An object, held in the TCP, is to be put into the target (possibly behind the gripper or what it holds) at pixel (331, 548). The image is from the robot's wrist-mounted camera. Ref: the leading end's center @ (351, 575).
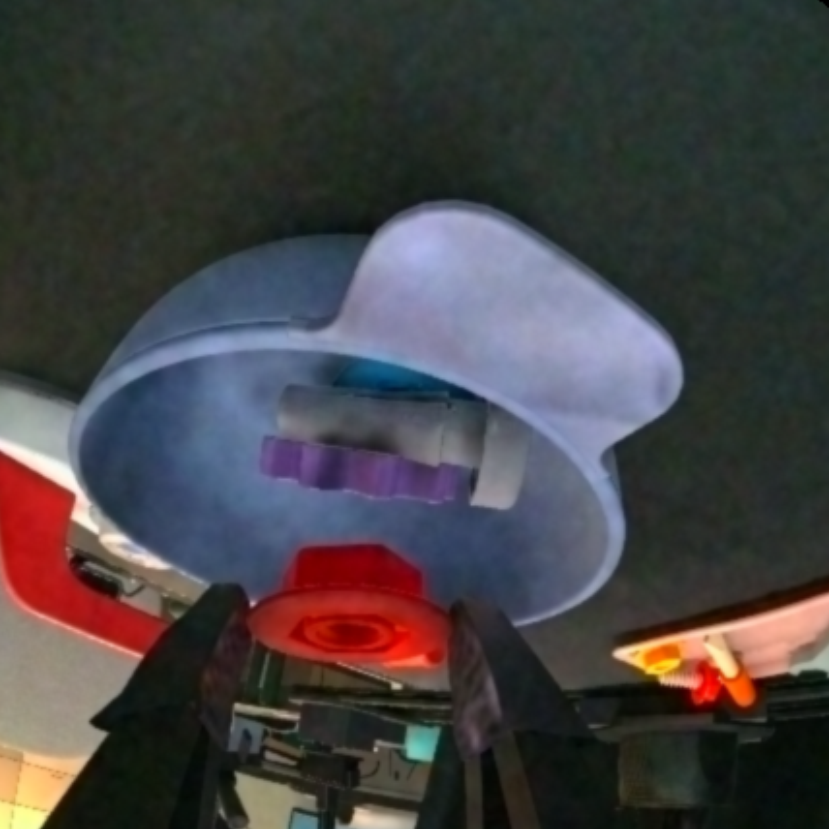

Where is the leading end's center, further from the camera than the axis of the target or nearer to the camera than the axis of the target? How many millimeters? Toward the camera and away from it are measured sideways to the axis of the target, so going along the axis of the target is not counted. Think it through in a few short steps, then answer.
Leading end at (351, 575), target at (331, 548)
Gap along the axis ≈ 8.8 mm
Pushed straight in, it lands at (359, 533)
Its miss has a component of 20.5 px nearer to the camera
Scale that way ≈ 1.99 px/mm
Offset = 20.5 / 1.99 = 10.3 mm
So: nearer, 10.3 mm

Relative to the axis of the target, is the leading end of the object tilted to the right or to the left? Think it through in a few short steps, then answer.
Leading end at (351, 575)
10 mm back along its center line: (349, 624)
If it were straight, that would be at (341, 625)
The difference has a component of 7.6 px to the right
At about 5.5 px/mm, that's 7.6 / 5.5 = 1.4 mm
Its tail end leans asin(1.4 / 10) = 8° that way, so its leading end points to the left
So: left

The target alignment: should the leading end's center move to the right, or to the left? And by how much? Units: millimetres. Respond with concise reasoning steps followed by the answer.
Leading end at (351, 575), target at (331, 548)
Gap along the axis ≈ 8.8 mm
Pushed straight in, it lands at (359, 533)
Its miss has a component of 24.2 px to the right
Scale that way ≈ 4.87 px/mm
Offset = 24.2 / 4.87 = 5.0 mm
So: left, 5.0 mm

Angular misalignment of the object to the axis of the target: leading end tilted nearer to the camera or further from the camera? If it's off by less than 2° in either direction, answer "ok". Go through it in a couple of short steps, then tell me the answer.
If it were straight, the object would be seen about 70° from end-on
It's seen about 64° from end-on
Its tail end leans 70 - 64 = 6° nearer to the camera, so its leading end points further from the camera
So: further

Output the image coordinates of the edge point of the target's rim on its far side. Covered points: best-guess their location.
(321, 617)

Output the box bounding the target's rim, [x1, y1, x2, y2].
[83, 352, 608, 628]
